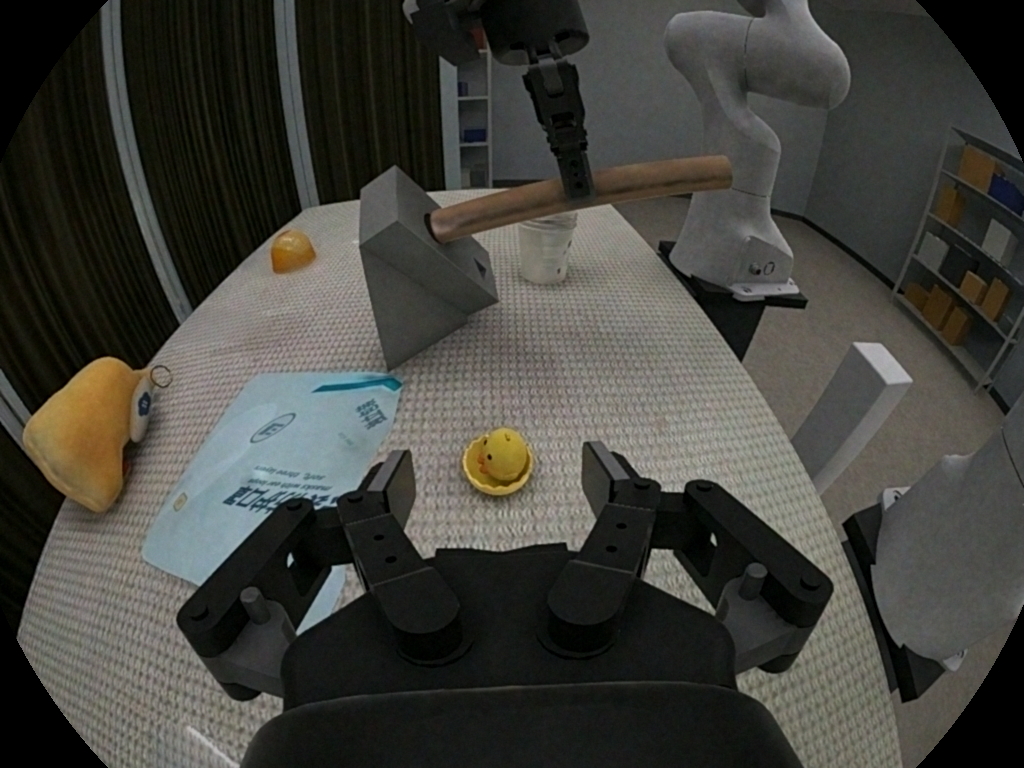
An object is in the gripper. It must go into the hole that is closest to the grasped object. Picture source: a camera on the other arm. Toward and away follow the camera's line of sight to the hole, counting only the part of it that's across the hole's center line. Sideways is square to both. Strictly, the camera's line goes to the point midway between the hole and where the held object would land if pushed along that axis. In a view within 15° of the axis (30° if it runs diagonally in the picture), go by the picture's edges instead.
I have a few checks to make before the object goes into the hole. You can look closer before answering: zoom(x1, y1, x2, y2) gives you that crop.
zoom(400, 140, 570, 310)
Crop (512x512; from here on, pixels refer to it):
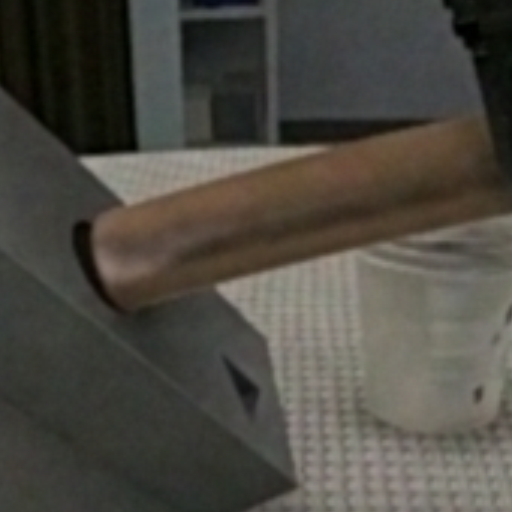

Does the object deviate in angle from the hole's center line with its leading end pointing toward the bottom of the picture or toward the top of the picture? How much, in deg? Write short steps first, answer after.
Leading end at [112, 262]
50 mm back along its center line: [281, 214]
If it were straight, that would be at [267, 179]
The difference has a component of 38.2 px toward the bottom of the picture
At about 3.66 px/mm, that's 38.2 / 3.66 = 10.4 mm
Its rear end leans asin(10.4 / 50) = 12° that way, so its leading end points toward the top of the picture
Answer: 12 degrees up

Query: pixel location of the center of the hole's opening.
[104, 267]

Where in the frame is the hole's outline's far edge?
[122, 258]

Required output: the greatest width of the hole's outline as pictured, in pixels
108

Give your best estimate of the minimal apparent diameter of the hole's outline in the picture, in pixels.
42

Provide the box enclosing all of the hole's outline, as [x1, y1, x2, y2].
[71, 220, 136, 316]

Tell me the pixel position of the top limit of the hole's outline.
[77, 221]

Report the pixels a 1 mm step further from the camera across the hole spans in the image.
1.3

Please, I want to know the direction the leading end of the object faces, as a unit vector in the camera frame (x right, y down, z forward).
[-0.95, 0.14, 0.26]

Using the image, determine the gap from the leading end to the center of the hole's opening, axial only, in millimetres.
2.9

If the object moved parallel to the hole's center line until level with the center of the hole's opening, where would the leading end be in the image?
[104, 267]

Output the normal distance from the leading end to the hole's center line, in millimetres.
0.4

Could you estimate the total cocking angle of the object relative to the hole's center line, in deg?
12
